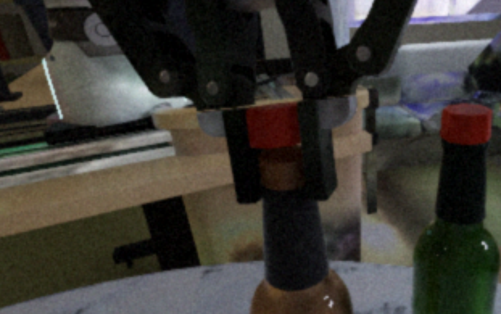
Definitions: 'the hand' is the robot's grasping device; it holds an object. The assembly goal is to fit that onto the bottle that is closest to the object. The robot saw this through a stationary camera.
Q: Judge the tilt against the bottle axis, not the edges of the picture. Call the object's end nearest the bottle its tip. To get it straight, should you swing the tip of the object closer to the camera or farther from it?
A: farther
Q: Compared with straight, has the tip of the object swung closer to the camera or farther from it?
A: closer
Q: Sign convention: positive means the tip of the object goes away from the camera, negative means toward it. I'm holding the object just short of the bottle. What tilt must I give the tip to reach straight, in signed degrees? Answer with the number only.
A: 8.3
